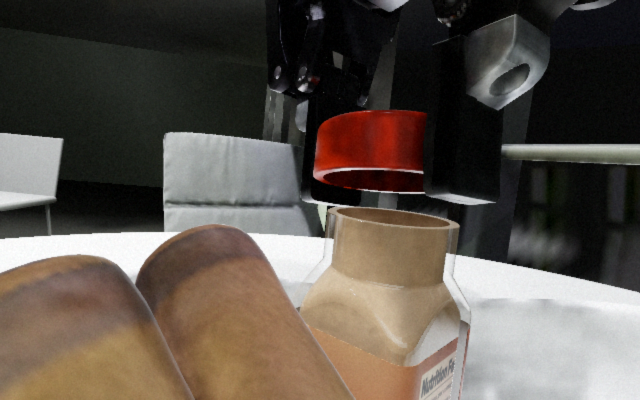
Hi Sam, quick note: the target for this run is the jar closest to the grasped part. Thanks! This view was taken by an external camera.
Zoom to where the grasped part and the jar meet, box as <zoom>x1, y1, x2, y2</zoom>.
<zoom>250, 40, 520, 310</zoom>
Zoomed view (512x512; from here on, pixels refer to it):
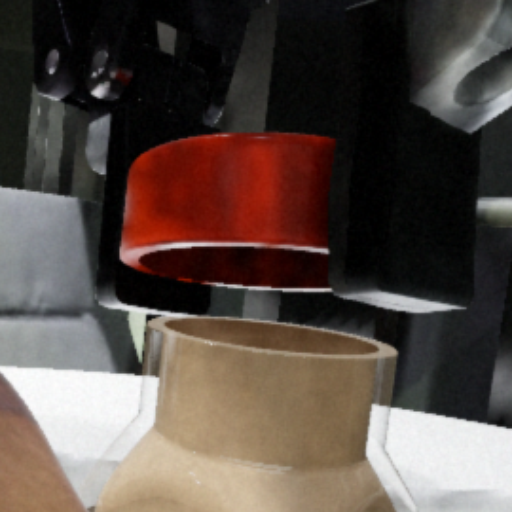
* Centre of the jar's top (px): (268, 333)
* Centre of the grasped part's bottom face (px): (260, 270)
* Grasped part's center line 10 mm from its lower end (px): (265, 207)
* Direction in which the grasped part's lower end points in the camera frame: [-0.09, 0.99, -0.11]
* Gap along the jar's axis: 10 mm
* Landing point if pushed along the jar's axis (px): (254, 330)

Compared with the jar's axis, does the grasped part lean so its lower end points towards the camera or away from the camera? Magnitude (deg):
12 degrees towards

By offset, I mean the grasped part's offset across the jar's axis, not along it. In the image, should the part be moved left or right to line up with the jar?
Right

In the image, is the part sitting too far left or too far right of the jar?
Left

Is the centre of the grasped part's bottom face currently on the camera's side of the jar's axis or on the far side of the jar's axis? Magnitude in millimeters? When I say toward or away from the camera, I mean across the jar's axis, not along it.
Unclear from this view: somewhere between 2 mm to the camera's side and 9 mm to the far side. I'd look again from closer, or from another side.

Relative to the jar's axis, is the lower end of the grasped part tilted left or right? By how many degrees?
2 degrees right

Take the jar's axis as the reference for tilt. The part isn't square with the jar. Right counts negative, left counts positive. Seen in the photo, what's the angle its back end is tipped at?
2°
